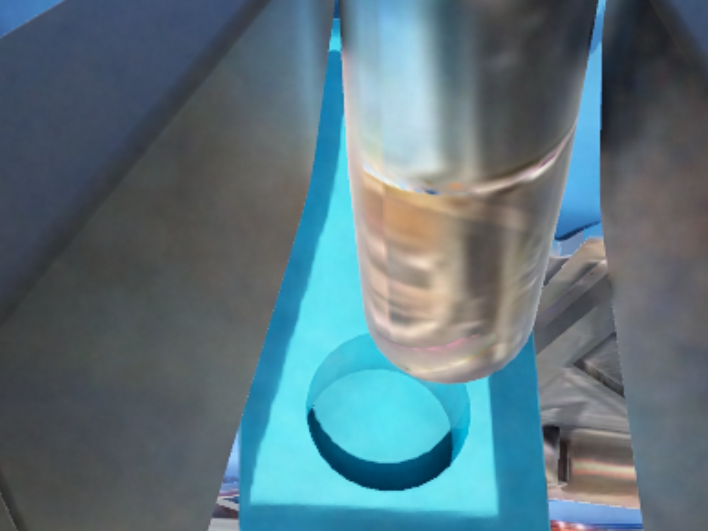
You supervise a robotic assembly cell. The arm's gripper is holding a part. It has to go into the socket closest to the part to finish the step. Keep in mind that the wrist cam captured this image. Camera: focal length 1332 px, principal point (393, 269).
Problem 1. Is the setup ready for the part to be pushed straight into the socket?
Not yet. Tilt the part's tail end 7 degrees right, pivoting on its leading end. Move the part 2.5 mm left and 3.4 mm to the near side. Then push it straight in.

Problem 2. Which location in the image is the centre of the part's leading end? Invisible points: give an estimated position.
(449, 308)

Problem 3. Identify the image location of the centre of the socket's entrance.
(388, 409)

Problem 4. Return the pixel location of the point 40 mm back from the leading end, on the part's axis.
(462, 94)

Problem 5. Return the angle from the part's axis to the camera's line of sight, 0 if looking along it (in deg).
23 degrees

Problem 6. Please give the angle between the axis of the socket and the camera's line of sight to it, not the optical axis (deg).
16 degrees

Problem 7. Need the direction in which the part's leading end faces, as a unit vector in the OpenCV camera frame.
[0.01, 0.42, 0.91]

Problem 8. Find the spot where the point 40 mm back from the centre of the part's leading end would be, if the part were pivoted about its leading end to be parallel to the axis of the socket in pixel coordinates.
(520, 124)

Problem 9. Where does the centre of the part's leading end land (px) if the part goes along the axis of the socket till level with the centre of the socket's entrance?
(417, 390)

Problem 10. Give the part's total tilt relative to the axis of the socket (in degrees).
7 degrees
